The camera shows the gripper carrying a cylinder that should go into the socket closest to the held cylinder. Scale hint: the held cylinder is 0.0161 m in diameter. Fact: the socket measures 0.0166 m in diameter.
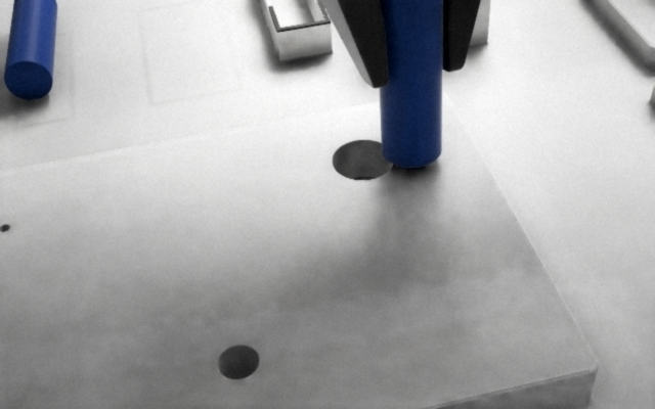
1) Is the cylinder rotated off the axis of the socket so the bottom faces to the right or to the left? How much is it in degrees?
1° right

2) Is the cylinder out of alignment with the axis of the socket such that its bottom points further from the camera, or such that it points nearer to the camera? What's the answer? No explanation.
nearer
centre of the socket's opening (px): (363, 159)
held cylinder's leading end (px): (411, 150)
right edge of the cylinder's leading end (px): (441, 149)
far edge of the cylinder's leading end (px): (410, 134)
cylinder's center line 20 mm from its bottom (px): (410, 87)
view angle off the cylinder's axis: 54°
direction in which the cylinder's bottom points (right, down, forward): [0.08, 0.78, 0.63]
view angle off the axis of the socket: 50°
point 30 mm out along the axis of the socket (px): (359, 68)
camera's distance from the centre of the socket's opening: 24.1 cm
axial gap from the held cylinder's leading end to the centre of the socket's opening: 2.9 mm
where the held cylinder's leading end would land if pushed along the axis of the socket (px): (411, 159)
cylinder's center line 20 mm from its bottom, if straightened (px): (412, 90)
